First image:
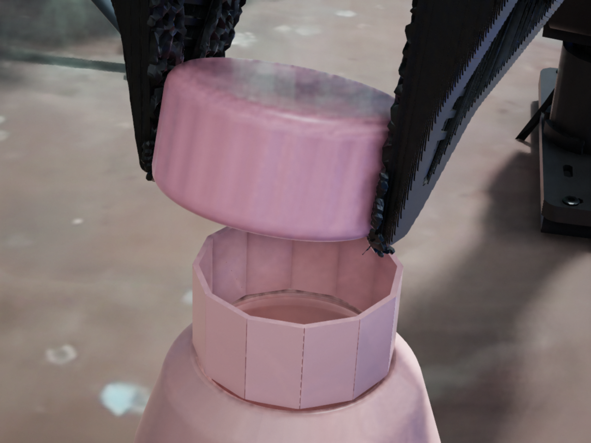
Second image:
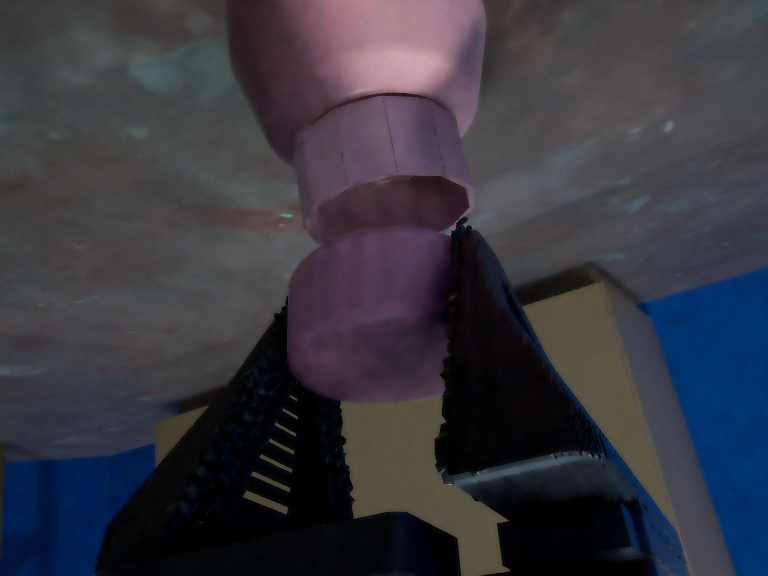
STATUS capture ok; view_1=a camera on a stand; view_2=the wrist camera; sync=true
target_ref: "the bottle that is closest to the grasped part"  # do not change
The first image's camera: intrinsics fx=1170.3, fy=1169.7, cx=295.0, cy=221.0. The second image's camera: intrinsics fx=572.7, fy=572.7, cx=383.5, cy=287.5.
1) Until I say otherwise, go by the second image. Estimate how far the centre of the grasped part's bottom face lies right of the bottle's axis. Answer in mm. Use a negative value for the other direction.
-4.2
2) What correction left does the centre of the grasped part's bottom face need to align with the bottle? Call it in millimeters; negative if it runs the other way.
-4.2
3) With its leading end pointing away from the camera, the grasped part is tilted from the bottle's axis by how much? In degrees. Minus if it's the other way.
14
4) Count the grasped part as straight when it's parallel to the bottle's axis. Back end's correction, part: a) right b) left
a
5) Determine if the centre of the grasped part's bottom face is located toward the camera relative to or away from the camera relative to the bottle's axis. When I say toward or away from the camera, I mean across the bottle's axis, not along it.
away
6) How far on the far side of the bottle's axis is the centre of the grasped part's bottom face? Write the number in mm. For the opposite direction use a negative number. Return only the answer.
5.1
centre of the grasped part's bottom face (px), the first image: (271, 200)
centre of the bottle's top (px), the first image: (298, 265)
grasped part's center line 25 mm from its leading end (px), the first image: (292, 90)
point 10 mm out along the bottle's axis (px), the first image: (300, 227)
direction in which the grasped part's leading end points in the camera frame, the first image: [-0.19, 0.93, 0.31]
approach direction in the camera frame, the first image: [-0.04, 0.85, 0.52]
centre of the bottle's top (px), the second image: (390, 217)
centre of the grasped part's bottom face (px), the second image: (386, 282)
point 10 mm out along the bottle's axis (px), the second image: (396, 250)
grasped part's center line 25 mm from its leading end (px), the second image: (394, 365)
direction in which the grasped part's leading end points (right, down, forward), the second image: [-0.07, -0.84, 0.54]
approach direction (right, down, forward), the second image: [-0.17, -0.93, 0.31]
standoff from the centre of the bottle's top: 16.9 mm
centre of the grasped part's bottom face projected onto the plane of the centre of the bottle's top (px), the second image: (376, 227)
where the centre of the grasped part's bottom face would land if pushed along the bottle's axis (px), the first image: (269, 264)
